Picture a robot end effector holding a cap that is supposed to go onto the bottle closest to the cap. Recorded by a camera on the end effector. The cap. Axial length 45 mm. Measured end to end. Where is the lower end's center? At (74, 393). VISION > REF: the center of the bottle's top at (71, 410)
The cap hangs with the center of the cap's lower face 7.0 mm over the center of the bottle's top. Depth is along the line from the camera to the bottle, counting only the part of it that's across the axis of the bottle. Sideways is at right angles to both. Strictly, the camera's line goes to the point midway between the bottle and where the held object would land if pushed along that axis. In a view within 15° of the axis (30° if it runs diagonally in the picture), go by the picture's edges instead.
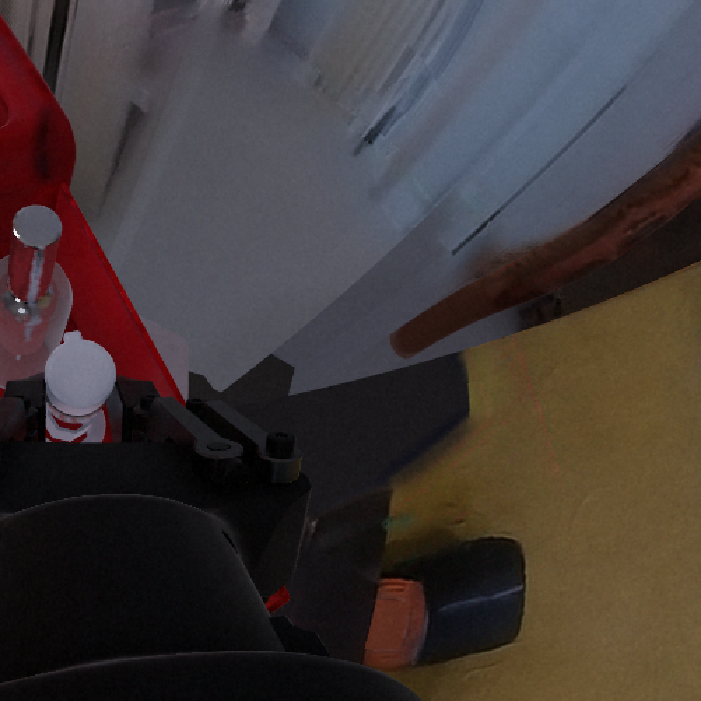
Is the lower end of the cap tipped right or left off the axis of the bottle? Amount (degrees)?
Right, 1°
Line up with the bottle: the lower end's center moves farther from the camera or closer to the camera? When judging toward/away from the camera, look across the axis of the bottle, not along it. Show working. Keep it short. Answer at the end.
Lower end at (74, 393), bottle at (71, 410)
Gap along the axis ≈ 7.0 mm
Pushed straight on, it lands at (72, 397)
Its miss has a component of 11.9 px farther from the camera
Scale that way ≈ 2.31 px/mm
Offset = 11.9 / 2.31 = 5.2 mm
=> Closer
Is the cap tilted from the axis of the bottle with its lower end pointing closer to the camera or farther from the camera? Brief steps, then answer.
If it were straight, the cap would be seen about 17° from end-on
It's seen about 9° from end-on
Its rear end leans 17 - 9 = 8° closer to the camera, so its lower end points farther from the camera
=> Farther
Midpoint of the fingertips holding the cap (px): (75, 379)
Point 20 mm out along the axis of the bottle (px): (77, 398)
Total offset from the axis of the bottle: 5.6 mm
